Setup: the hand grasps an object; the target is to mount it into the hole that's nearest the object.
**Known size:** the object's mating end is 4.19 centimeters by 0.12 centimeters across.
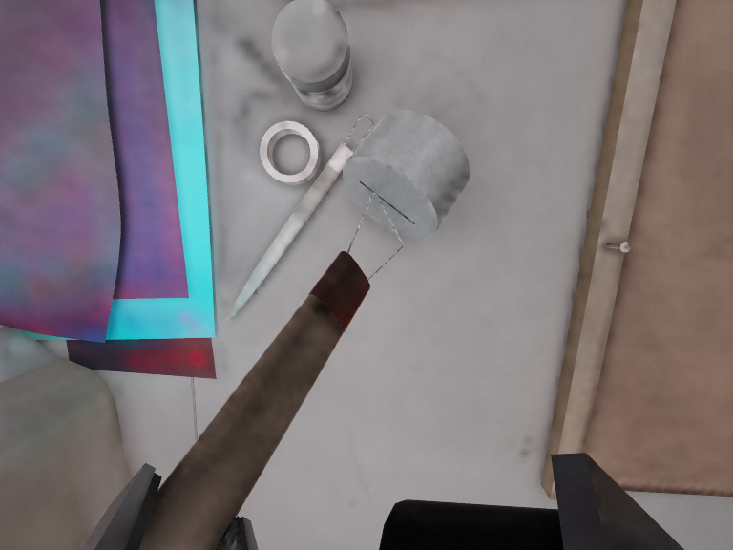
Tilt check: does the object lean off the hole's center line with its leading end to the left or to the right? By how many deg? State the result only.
1° left

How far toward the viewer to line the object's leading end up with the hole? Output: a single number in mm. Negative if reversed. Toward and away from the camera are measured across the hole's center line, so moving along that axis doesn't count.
+3

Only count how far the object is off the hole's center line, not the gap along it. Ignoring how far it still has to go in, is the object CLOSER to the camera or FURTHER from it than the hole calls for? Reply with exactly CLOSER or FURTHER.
FURTHER

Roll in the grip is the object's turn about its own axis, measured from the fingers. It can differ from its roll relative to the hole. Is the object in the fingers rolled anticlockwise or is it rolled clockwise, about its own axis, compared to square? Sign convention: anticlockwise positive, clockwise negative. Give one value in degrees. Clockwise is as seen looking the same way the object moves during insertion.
-19

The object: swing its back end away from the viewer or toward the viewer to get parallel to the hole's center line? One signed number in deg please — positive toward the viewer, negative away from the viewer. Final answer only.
-23

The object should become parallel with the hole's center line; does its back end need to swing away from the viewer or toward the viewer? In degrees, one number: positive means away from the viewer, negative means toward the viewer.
+23

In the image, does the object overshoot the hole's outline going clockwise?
Yes.

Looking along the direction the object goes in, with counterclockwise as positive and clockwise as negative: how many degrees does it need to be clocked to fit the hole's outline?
30°

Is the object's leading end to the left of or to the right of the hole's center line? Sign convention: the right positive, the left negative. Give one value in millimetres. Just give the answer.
+7

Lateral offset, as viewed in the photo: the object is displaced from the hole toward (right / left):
Right

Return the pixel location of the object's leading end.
[389, 219]

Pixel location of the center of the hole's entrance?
[387, 203]

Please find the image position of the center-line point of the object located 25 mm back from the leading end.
[373, 243]

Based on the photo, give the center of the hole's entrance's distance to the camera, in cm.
19.0 cm

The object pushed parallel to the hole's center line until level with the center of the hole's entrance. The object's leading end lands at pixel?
[395, 211]

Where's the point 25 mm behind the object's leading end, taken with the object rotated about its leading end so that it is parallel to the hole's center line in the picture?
[367, 249]

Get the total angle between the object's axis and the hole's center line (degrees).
23
